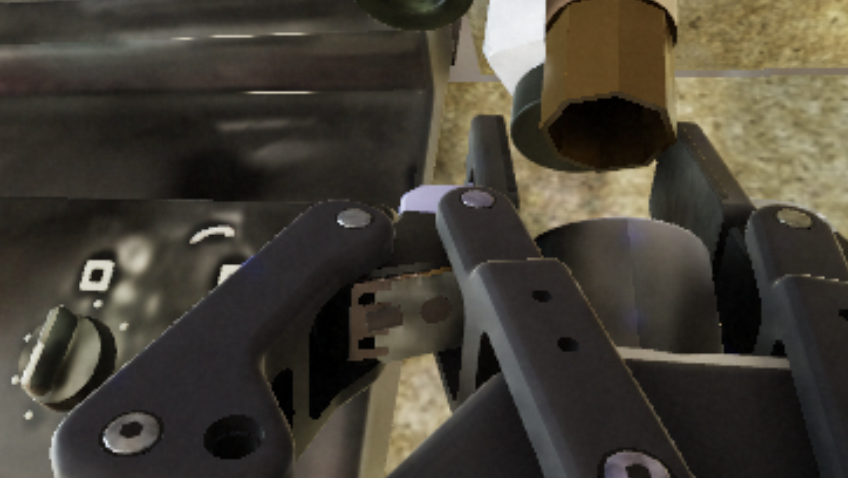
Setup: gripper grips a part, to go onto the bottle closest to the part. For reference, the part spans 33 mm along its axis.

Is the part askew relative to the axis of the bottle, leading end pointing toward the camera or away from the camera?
toward

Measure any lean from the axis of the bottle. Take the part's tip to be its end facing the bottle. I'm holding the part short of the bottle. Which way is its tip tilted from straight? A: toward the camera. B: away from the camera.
A

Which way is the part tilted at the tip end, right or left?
Left

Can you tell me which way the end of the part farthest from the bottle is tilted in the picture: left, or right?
Right

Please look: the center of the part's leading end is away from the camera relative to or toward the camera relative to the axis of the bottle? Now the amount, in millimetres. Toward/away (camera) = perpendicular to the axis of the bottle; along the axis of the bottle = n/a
4.1 mm toward
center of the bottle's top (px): (607, 134)
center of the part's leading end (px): (610, 255)
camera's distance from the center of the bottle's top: 16.4 cm
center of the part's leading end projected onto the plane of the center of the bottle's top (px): (612, 121)
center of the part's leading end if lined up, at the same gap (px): (605, 267)
